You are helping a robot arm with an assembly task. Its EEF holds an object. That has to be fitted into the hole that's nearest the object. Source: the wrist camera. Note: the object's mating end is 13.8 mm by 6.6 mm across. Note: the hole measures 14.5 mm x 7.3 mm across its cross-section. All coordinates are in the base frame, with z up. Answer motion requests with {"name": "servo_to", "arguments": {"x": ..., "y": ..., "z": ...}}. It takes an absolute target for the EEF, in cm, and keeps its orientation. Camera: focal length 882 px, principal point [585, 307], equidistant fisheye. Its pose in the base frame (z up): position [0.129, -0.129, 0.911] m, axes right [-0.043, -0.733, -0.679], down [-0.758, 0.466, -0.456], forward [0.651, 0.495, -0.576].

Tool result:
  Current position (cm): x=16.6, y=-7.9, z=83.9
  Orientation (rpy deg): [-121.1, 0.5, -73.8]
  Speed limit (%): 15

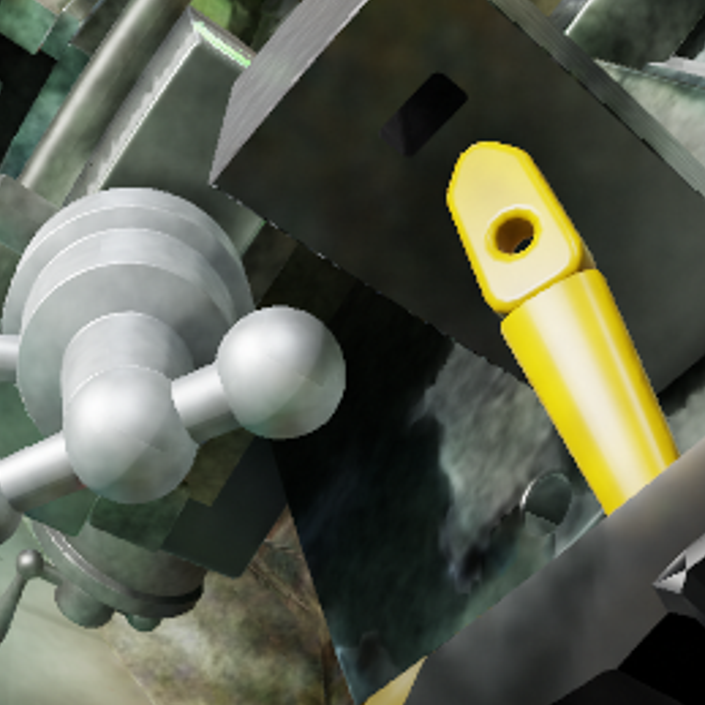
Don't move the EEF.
{"name": "servo_to", "arguments": {"x": 16.6, "y": -7.9, "z": 83.9}}
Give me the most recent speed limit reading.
15%
